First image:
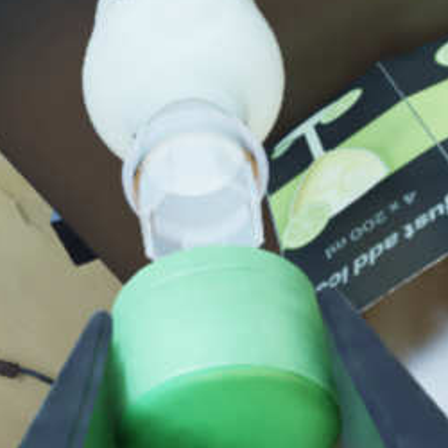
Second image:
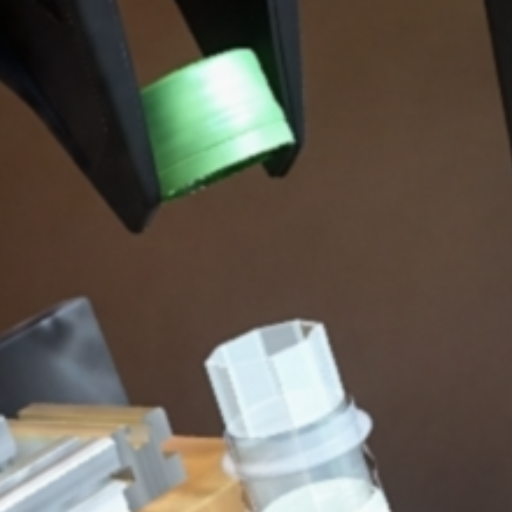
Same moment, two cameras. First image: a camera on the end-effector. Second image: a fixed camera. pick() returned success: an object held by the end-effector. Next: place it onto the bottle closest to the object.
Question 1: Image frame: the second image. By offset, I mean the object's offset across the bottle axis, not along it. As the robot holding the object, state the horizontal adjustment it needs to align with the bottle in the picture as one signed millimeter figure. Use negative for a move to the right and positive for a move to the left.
+2 mm

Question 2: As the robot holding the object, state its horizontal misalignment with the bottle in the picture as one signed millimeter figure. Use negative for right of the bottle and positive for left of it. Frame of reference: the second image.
-2 mm

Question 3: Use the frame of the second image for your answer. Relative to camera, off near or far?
Near

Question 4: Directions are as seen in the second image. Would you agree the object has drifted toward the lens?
Yes

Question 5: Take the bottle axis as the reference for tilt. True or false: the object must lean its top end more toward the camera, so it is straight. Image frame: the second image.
True

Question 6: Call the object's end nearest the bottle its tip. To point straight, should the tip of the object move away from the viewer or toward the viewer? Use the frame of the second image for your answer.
away

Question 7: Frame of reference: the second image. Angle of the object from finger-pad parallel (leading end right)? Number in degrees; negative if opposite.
1
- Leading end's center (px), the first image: [214, 317]
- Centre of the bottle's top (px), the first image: [202, 227]
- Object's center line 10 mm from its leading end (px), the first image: [223, 387]
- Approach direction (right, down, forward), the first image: [-0.02, -0.37, 0.93]
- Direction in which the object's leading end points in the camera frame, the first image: [-0.05, -0.57, 0.82]
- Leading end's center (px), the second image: [221, 174]
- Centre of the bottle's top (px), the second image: [263, 343]
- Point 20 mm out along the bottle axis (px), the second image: [227, 231]
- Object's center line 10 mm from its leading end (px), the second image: [196, 117]
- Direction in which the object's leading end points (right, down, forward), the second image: [0.40, 0.92, 0.02]
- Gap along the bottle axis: 30 mm
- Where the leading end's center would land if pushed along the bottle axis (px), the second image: [276, 346]
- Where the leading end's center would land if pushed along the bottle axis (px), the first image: [199, 202]
